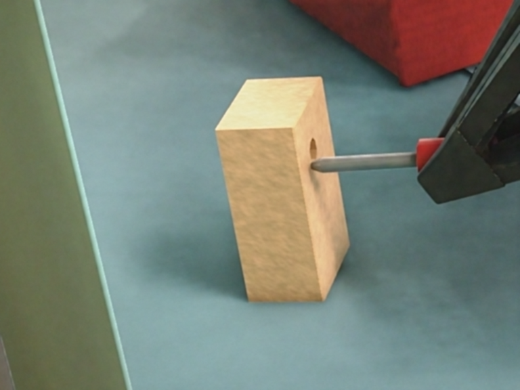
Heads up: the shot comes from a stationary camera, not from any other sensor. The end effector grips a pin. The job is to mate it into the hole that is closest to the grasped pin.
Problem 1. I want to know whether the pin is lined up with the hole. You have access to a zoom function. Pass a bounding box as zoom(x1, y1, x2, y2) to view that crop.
zoom(300, 100, 420, 220)
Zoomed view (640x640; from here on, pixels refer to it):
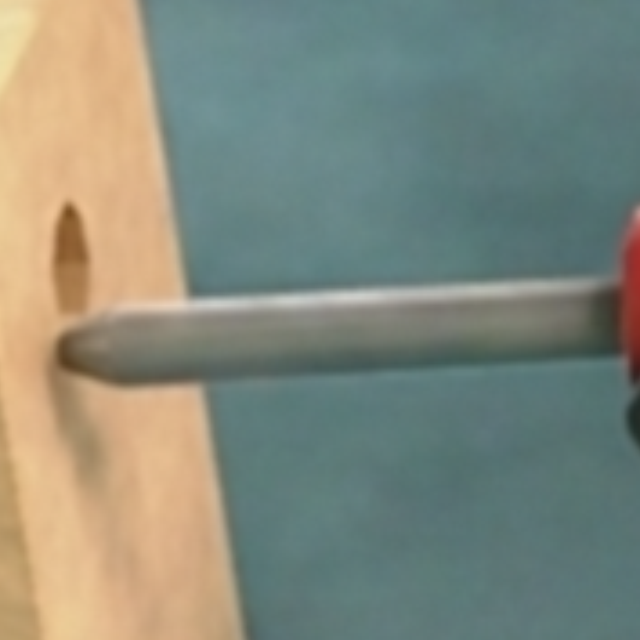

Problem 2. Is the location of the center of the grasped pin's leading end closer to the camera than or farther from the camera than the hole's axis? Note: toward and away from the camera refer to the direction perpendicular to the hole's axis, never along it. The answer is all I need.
closer

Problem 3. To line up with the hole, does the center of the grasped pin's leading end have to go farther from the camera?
yes

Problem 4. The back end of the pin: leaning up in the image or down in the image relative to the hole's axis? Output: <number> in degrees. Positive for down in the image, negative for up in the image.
-1

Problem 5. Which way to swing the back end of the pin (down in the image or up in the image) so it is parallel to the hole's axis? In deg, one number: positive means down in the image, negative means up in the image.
1

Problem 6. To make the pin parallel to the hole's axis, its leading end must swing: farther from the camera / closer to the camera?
farther

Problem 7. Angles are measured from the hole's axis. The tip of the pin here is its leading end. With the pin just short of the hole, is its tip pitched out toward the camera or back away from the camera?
Out toward the camera

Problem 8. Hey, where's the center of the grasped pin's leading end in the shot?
(58, 351)

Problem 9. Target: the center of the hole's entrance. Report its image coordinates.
(71, 268)

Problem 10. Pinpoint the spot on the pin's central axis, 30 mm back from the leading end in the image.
(517, 326)

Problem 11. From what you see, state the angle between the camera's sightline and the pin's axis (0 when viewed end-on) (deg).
76°

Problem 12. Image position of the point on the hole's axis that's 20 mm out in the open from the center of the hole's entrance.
(369, 259)

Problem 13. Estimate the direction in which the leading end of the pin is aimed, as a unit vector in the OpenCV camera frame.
[-0.96, 0.05, 0.26]

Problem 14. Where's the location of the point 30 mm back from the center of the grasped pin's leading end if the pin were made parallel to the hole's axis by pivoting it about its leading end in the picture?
(512, 338)

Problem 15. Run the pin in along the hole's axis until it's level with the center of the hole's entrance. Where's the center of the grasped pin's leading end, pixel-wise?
(44, 351)
